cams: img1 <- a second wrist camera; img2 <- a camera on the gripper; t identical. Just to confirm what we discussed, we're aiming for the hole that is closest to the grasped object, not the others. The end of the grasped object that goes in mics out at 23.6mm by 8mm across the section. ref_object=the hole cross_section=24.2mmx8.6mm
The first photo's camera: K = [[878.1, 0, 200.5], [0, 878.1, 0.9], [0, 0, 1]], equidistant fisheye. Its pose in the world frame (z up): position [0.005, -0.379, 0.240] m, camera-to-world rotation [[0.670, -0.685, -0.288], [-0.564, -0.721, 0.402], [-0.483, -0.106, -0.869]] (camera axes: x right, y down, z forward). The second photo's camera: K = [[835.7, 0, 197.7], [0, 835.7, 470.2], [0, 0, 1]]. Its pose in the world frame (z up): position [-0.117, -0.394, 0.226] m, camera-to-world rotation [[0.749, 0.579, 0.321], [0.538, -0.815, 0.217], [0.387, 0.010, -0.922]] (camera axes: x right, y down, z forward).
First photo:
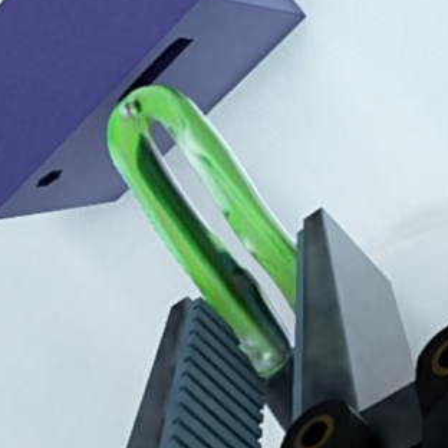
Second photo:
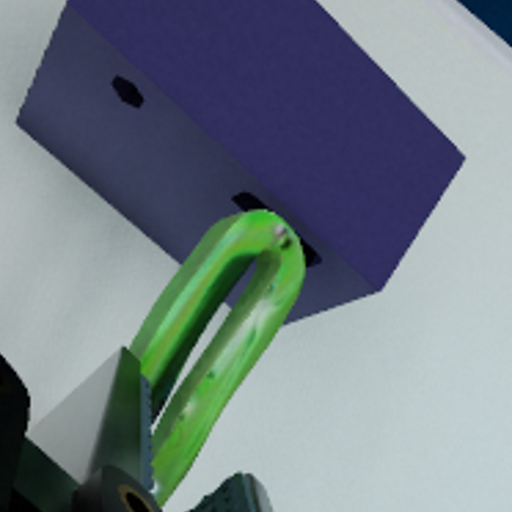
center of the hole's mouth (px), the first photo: (153, 71)
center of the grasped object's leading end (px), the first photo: (131, 99)
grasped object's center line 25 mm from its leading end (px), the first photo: (189, 185)
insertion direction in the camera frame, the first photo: [-0.56, -0.72, 0.40]
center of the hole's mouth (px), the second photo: (278, 229)
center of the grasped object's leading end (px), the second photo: (279, 227)
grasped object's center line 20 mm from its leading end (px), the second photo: (231, 300)
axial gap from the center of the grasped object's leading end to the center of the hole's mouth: 6.3 mm
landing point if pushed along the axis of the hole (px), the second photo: (295, 204)
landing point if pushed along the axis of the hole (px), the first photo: (116, 78)
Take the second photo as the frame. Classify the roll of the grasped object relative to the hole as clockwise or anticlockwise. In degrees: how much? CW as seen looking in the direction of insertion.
14° clockwise
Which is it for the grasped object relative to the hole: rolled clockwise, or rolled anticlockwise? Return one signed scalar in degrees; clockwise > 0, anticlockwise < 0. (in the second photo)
+14
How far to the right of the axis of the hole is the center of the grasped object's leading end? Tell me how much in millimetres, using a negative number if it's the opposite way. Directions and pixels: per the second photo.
0.0
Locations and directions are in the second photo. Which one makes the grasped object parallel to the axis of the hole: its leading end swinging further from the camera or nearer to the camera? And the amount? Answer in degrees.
3° nearer
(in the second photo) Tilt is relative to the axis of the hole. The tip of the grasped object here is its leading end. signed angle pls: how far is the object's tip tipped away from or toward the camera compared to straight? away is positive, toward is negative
+3°
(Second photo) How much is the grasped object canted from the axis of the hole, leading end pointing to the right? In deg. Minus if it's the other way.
-1
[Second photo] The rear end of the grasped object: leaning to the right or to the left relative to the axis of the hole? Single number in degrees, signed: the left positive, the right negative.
-1
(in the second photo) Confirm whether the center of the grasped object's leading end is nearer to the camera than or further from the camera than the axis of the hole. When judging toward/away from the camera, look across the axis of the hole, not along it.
nearer
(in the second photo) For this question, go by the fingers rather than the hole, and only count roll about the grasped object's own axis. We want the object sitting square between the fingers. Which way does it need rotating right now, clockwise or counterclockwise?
It needs rotating counterclockwise, by 8°.
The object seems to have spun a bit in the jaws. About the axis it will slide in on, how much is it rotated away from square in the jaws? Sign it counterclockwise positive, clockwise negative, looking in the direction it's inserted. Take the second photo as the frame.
-8°
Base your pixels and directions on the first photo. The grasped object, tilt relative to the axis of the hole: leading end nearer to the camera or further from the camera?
further
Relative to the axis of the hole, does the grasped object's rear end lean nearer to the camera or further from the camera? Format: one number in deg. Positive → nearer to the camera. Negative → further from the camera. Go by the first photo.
+3
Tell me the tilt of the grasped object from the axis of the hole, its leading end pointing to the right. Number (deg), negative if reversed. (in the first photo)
+1
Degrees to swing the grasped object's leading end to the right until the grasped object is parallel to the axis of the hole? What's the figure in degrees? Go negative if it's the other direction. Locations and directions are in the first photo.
-1
